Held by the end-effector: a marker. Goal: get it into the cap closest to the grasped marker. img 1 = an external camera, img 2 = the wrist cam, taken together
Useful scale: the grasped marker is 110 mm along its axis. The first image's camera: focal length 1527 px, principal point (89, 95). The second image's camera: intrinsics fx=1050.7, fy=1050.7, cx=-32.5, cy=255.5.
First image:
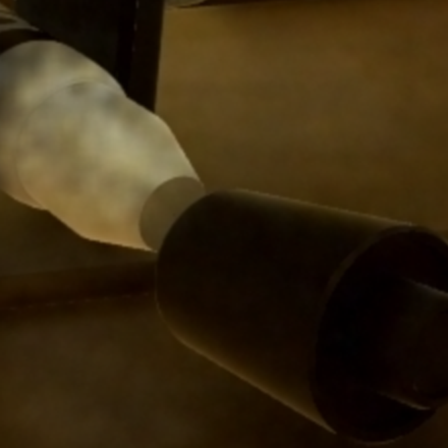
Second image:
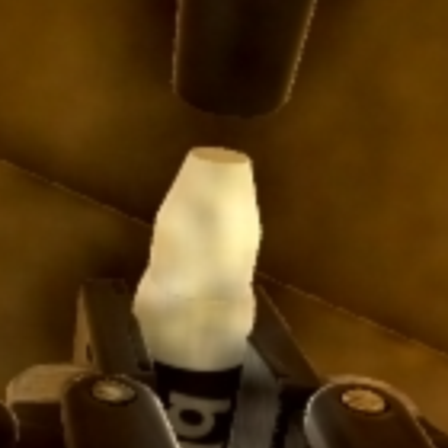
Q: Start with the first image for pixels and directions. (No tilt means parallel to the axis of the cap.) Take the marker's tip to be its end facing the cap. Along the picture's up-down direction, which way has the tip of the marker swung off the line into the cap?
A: Downward
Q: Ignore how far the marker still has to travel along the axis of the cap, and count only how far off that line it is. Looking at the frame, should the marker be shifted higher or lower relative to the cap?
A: Lower
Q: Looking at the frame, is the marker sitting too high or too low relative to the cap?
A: Too high
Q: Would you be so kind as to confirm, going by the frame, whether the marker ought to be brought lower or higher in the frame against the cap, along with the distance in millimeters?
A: Lower, 3.3 mm
